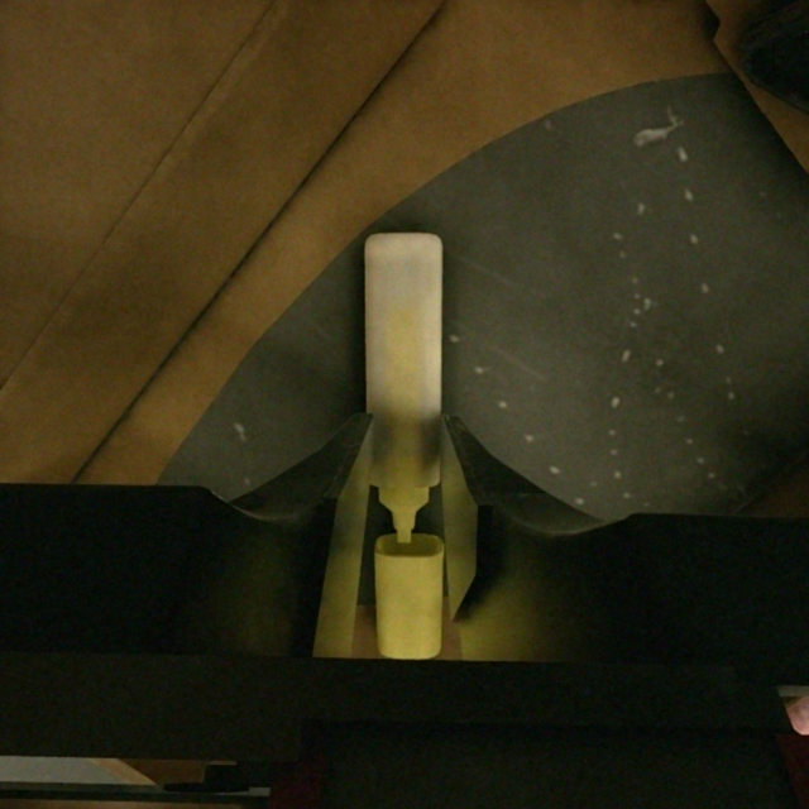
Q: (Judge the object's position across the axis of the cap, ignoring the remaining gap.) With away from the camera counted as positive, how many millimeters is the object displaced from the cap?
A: -1.7 mm

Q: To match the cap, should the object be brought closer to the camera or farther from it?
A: Farther

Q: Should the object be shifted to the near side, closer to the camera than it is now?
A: No

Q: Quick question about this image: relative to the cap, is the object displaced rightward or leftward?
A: It's displaced leftward.

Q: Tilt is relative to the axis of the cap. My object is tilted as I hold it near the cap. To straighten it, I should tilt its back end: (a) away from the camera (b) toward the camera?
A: b

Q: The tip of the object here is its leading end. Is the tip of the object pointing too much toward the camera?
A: Yes
